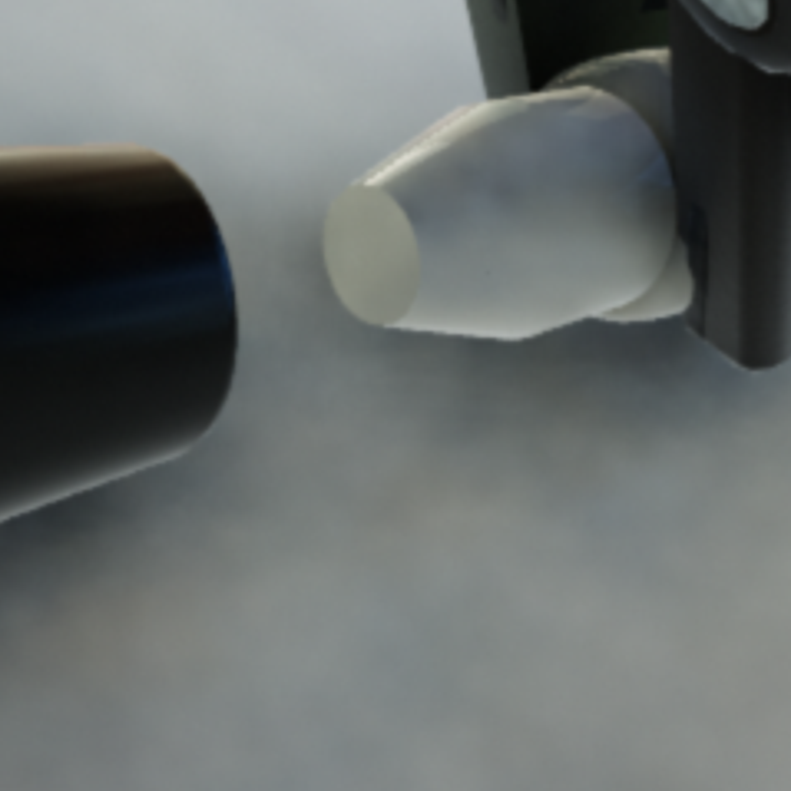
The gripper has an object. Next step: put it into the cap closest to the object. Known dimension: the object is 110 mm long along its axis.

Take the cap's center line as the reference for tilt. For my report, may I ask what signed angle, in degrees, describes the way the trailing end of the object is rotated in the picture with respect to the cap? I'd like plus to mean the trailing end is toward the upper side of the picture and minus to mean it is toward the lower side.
+5°

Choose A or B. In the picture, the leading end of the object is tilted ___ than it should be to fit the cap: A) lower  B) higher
A

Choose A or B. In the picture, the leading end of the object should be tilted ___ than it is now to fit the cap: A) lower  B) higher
B
